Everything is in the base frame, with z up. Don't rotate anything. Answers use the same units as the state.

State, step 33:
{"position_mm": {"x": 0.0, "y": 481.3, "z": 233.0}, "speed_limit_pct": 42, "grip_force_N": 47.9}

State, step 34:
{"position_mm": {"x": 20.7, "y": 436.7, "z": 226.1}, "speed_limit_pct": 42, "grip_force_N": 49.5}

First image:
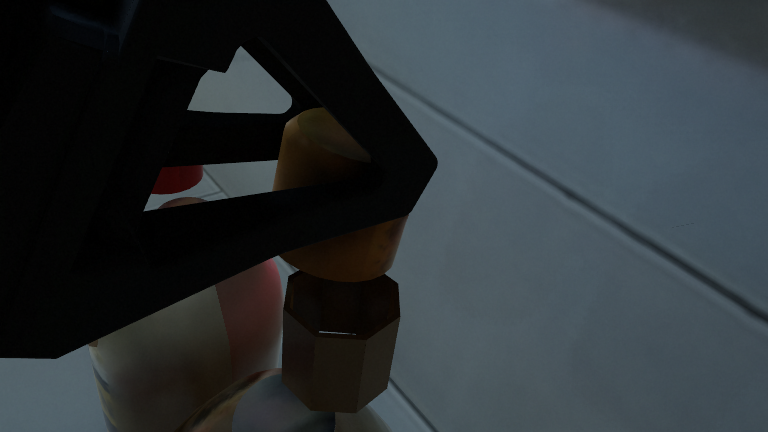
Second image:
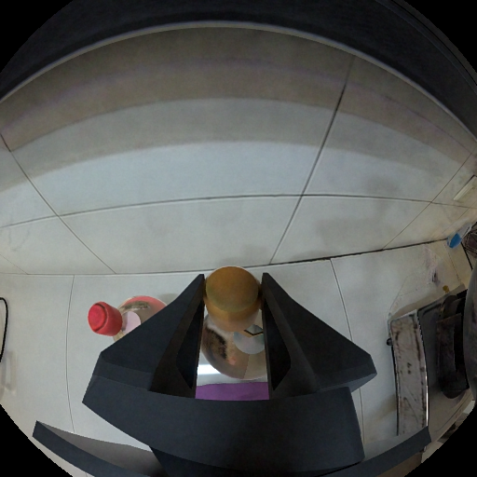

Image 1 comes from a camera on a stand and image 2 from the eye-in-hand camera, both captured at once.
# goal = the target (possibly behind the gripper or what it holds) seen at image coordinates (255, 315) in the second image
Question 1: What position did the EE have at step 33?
{"x": 0.0, "y": 481.3, "z": 233.0}
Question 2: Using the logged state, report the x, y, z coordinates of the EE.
{"x": 20.7, "y": 436.7, "z": 226.1}
